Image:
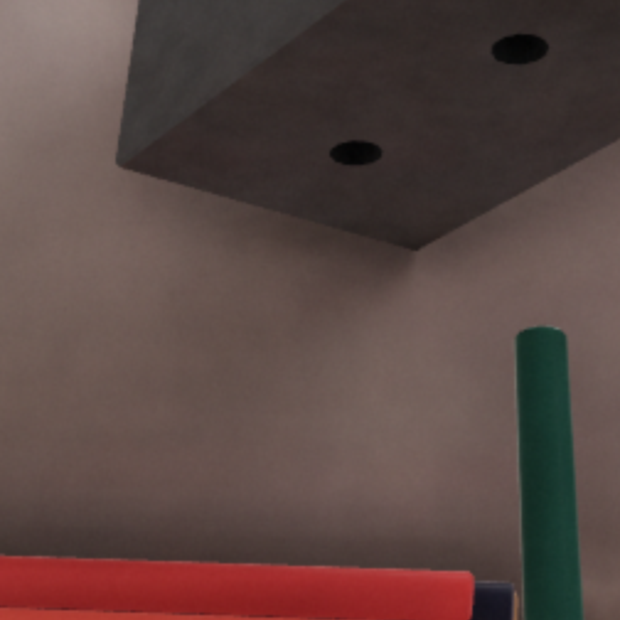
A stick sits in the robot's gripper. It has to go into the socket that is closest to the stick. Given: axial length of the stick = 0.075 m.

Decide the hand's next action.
It's lined up and straight, so guide it straight in.
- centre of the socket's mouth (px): (519, 49)
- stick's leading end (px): (540, 334)
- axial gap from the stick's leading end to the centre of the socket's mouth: 31.2 mm
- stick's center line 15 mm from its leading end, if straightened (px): (550, 503)
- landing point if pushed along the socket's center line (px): (523, 50)
